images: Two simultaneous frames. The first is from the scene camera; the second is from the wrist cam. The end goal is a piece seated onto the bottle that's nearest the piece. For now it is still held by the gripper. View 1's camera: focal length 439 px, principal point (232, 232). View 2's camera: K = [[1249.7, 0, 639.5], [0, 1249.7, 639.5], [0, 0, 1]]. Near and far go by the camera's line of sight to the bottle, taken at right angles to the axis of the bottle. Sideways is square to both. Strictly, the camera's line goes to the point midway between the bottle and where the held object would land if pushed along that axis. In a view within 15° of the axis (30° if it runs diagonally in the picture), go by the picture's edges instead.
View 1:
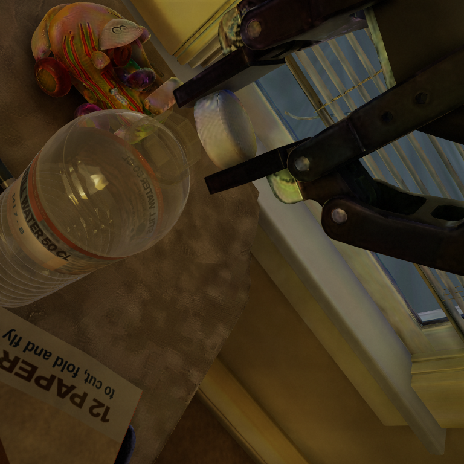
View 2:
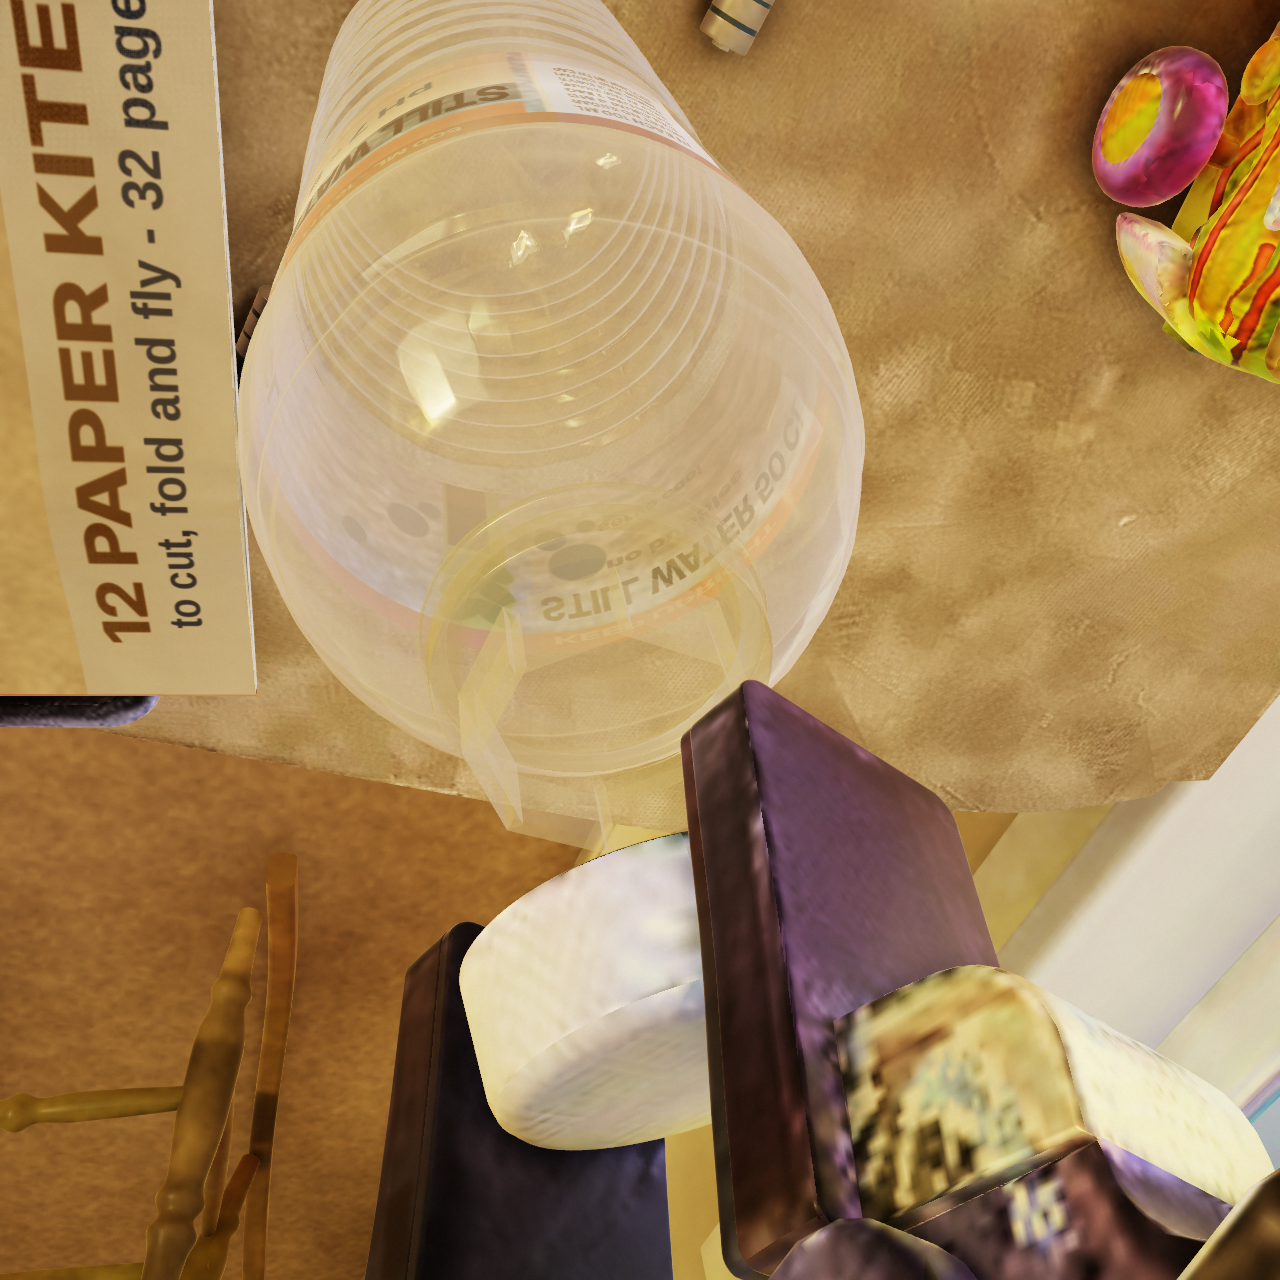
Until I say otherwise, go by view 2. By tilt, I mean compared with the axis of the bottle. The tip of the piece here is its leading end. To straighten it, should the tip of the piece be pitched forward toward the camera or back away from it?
The tip should be pitched back away from the camera.
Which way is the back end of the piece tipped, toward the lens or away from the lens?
Away from the lens
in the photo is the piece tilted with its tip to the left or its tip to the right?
left
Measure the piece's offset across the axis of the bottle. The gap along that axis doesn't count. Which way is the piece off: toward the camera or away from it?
Away from the camera, 7.9 mm.
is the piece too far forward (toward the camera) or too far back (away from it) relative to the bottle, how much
too far back, 7.9 mm
